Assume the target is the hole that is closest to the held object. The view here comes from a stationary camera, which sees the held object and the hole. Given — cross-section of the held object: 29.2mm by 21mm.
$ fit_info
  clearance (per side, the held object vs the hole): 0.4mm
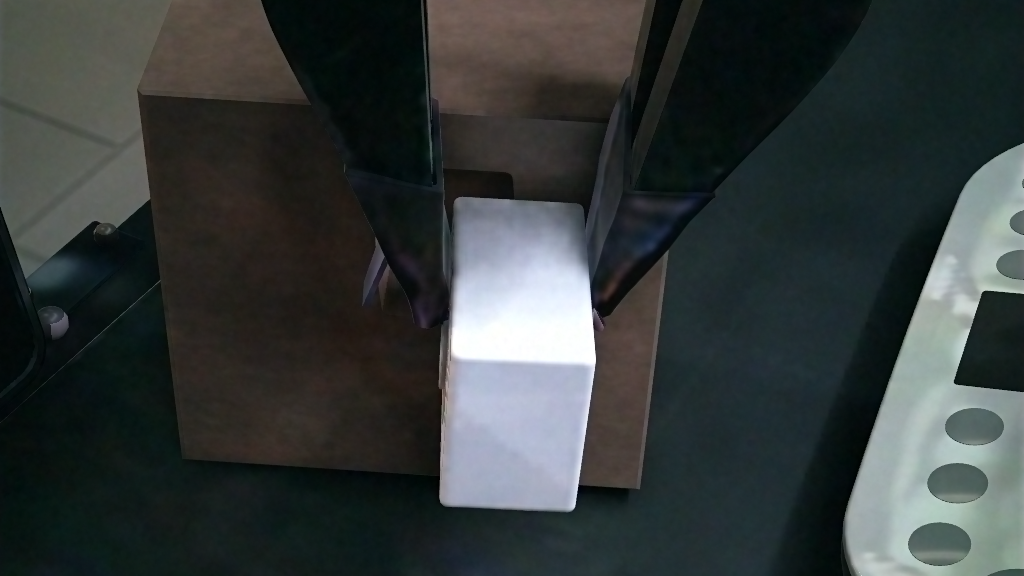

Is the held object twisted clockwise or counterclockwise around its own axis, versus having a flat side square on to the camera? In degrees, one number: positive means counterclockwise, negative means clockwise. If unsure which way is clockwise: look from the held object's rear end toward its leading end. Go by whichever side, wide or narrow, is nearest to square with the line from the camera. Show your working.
Across its leading end, its midline runs from (448, 271) to (574, 278)
Square to the camera, that would run from (448, 276) to (574, 273)
So it's rolled about 6° clockwise
Answer: -6

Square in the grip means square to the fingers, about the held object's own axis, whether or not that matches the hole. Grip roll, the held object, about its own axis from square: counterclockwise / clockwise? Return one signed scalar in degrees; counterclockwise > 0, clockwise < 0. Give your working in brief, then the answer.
Across its leading end, its midline runs from (448, 271) to (574, 278)
Square in the fingers, that would run from (448, 270) to (574, 278)
So it's rolled about 1° counterclockwise
Answer: 1

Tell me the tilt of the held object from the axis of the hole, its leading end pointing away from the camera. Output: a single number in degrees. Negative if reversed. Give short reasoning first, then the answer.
If it were straight, the held object would be seen about 40° from end-on
It's seen about 37° from end-on
Its rear end leans 40 - 37 = 3° closer to the camera, so its leading end points farther from the camera
Answer: 3

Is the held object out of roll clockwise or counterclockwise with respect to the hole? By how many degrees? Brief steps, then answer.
Across its leading end, its midline runs from (448, 271) to (574, 278)
Matched to the hole, that would run from (448, 273) to (574, 276)
So it's rolled about 2° clockwise
Answer: Clockwise, 2°

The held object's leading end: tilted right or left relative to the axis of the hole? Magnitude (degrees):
Left, 4°

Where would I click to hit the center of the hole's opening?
(445, 246)

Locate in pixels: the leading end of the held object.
(511, 274)

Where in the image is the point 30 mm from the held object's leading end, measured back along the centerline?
(514, 405)

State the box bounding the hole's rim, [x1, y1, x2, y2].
[374, 164, 518, 322]

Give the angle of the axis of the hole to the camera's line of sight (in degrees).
39°

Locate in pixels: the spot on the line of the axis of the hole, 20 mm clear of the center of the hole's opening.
(433, 331)

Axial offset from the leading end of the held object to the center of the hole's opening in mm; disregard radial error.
5.2 mm

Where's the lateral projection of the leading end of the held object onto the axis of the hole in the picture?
(442, 267)

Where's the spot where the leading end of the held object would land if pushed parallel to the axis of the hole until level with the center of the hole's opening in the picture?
(513, 253)
